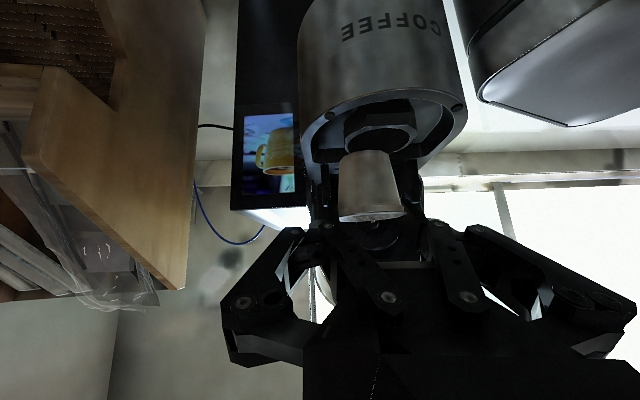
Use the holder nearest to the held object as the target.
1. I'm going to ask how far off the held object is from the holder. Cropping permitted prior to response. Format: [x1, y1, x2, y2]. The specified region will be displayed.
[270, 110, 420, 260]
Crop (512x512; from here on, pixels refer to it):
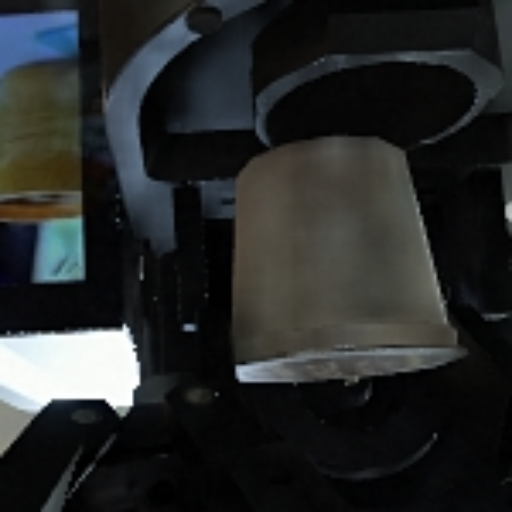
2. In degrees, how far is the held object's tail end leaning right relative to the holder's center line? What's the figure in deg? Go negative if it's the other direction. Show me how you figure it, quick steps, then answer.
Leading end at [319, 168]
30 mm back along its center line: [333, 301]
If it were straight, that would be at [334, 300]
The difference has a component of 0.6 px left
At about 4.81 px/mm, that's 0.6 / 4.81 = 0.1 mm
Its tail end leans asin(0.1 / 30) = 0° that way
So: 0
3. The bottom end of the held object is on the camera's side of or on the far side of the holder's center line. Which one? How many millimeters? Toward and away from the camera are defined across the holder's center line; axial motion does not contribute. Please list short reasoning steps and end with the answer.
Leading end at [319, 168], holder at [367, 113]
Gap along the axis ≈ 12.7 mm
Pushed straight in, it lands at [314, 116]
Its miss has a component of 6.8 px towards the camera
Scale that way ≈ 2.01 px/mm
Offset = 6.8 / 2.01 = 3.4 mm
So: Camera's side, 3.4 mm
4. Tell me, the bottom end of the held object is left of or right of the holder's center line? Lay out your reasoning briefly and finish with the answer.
Leading end at [319, 168], holder at [367, 113]
Gap along the axis ≈ 12.7 mm
Pushed straight in, it lands at [314, 116]
Its miss has a component of 53.6 px left
Scale that way ≈ 4.59 px/mm
Offset = 53.6 / 4.59 = 11.7 mm
So: Left
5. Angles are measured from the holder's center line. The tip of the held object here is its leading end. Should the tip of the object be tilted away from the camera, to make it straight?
Yes
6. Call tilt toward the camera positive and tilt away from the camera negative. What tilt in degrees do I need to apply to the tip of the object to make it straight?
-2°
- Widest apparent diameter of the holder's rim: 213 px
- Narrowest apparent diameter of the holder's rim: 91 px
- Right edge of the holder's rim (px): [475, 95]
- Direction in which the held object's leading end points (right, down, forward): [-0.06, -0.98, 0.20]
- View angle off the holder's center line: 64°
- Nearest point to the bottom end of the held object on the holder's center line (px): [374, 166]
